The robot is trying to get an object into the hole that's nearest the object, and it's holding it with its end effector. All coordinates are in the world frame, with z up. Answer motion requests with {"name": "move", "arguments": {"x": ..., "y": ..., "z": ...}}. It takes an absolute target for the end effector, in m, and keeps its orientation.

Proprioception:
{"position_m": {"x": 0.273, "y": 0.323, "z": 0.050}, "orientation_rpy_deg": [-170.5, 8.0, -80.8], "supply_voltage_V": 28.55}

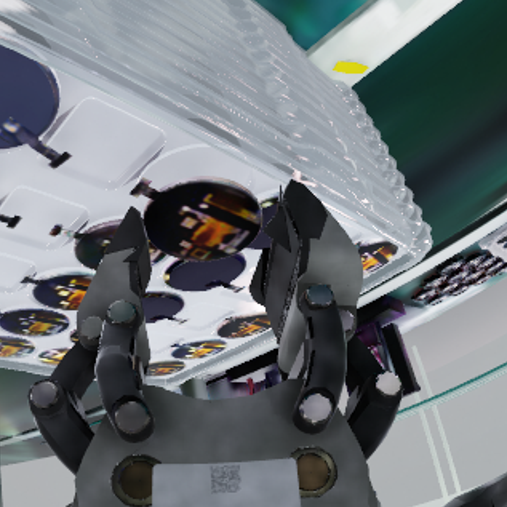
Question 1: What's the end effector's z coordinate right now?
0.050 m

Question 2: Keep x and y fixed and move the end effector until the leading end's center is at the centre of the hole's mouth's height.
{"name": "move", "arguments": {"x": 0.273, "y": 0.323, "z": 0.035}}
